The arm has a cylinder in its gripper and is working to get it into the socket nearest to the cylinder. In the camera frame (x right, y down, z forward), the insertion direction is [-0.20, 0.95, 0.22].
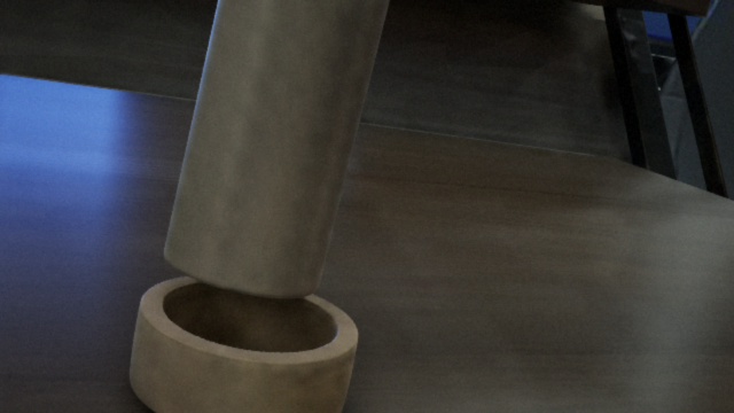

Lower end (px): (241, 271)
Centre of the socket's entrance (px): (252, 313)
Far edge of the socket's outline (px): (256, 284)
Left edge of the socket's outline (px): (163, 298)
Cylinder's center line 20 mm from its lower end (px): (266, 168)
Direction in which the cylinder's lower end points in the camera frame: [-0.25, 0.96, 0.15]
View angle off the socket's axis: 68.7°
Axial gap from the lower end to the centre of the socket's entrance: 6.6 mm
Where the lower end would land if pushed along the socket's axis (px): (235, 304)
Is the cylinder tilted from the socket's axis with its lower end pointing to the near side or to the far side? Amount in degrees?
3.7° to the near side
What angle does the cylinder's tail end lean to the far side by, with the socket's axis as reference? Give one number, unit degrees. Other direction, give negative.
3.7
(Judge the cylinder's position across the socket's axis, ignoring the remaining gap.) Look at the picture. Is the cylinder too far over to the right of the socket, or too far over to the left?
left
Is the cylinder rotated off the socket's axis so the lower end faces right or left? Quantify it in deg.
3.0° left
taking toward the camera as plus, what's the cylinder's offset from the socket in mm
-3.0 mm
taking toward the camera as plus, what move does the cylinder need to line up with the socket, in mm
+3.0 mm
